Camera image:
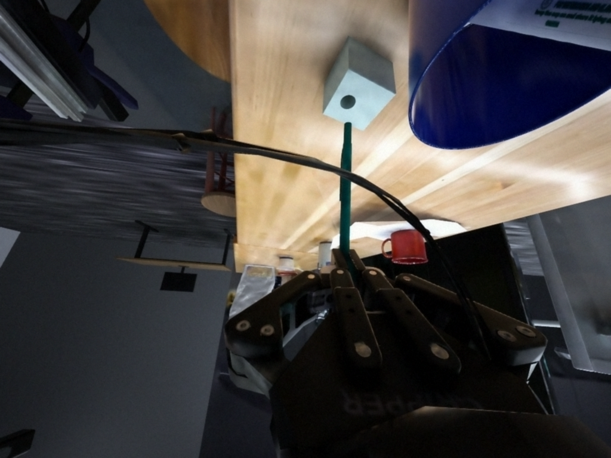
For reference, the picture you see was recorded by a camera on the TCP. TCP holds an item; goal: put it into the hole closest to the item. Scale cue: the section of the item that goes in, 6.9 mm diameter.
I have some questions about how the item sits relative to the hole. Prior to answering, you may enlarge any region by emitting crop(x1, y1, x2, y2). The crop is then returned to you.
crop(310, 80, 410, 180)
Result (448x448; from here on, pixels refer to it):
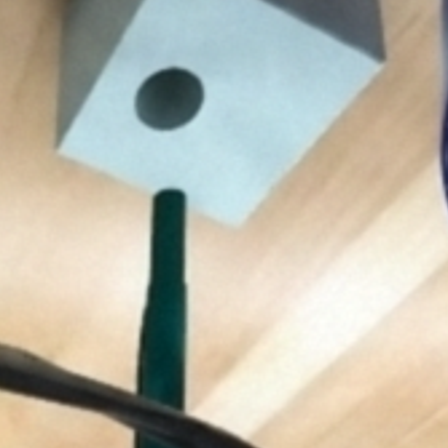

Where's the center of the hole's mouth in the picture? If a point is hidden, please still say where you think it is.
[169, 100]

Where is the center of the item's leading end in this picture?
[169, 194]

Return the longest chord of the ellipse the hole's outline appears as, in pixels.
72 px

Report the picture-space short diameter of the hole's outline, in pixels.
60 px

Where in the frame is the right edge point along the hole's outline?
[204, 95]

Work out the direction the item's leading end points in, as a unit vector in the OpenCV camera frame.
[0.02, -1.00, -0.03]

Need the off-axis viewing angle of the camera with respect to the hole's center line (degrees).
39°

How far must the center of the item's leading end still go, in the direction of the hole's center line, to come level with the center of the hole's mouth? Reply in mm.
20.5 mm

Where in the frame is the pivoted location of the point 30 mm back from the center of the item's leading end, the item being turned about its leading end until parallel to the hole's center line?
[170, 335]

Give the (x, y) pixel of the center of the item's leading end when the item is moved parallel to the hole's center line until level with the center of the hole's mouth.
[169, 108]

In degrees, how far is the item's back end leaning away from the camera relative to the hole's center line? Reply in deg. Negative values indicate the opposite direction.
20

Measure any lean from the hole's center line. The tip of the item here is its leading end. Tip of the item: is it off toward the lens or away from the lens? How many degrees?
Toward the lens, 20°

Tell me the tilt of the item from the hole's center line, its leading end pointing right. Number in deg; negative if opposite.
2

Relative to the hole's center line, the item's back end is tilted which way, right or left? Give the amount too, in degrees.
left, 2°

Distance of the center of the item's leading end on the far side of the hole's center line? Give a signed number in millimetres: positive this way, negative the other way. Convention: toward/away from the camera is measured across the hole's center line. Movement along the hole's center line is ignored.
1.7

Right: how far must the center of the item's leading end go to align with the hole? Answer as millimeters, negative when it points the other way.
0.0
